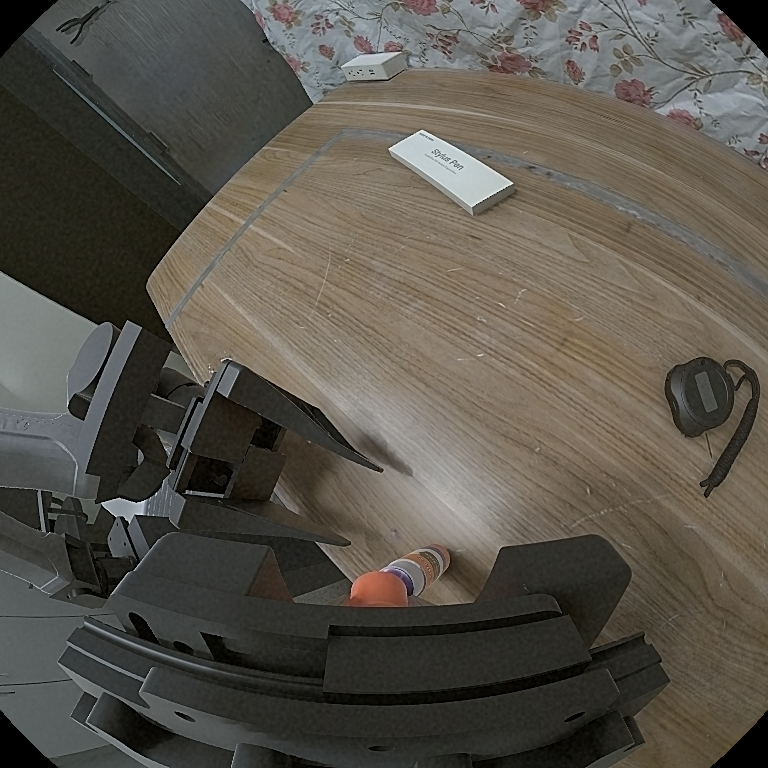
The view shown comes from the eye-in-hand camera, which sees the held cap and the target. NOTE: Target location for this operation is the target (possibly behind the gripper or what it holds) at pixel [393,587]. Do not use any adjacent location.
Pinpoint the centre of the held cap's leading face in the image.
(378, 592)
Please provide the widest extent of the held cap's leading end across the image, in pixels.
56 px
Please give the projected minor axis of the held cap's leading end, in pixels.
42 px
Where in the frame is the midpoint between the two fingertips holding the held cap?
(376, 602)
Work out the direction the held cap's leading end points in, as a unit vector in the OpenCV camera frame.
[-0.02, -0.05, 1.00]
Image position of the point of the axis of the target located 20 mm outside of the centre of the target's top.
(379, 596)
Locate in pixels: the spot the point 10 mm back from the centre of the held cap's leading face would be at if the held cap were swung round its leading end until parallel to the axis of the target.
(370, 597)
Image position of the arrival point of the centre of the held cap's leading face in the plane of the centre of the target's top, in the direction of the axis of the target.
(393, 583)
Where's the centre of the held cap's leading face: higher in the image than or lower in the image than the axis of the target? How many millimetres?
higher, 2 mm
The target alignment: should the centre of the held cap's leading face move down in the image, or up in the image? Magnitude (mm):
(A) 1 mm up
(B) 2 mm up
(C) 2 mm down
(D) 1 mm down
C
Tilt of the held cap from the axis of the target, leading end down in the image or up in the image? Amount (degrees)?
up, 22.0 degrees
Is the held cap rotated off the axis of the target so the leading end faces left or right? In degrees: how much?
left, 20.3 degrees
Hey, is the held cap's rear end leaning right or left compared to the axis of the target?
right
